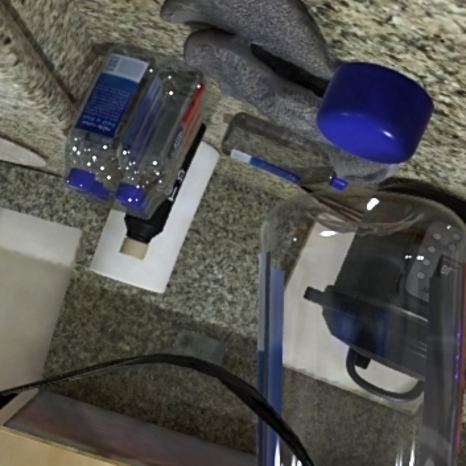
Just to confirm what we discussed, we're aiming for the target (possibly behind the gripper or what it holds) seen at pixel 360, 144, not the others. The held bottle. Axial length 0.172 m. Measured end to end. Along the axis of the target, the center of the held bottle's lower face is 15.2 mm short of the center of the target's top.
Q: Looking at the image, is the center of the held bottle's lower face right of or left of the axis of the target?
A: Right
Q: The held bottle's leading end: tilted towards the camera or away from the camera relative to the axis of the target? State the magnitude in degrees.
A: Away, 2°
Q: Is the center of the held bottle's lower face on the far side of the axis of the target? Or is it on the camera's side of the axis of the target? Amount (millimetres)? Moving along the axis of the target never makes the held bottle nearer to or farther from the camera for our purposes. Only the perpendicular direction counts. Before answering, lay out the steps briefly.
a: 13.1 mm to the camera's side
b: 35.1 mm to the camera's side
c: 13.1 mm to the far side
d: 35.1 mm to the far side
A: Leading end at x=363, y=209, target at x=360, y=144
Gap along the axis ≈ 15.2 mm
Pushed straight on, it lands at x=380, y=168
Its miss has a component of 13.9 px away from the camera
Scale that way ≈ 1.06 px/mm
Offset = 13.9 / 1.06 = 13.1 mm
So: c
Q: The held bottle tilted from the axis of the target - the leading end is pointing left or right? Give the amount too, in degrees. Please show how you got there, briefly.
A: Leading end at x=363, y=209
50 mm back along its center line: x=358, y=366
If it were straight, that would be at x=302, y=354
The difference has a component of 56.2 px right
At about 3.2 px/mm, that's 56.2 / 3.2 = 17.6 mm
Its tail end leans asin(17.6 / 50) = 21° that way, so its leading end points left
So: Left, 21°
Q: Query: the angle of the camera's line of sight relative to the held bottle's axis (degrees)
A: 76°
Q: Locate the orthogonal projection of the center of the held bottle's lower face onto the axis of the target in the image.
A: x=341, y=188
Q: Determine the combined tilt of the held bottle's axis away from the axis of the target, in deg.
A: 21°
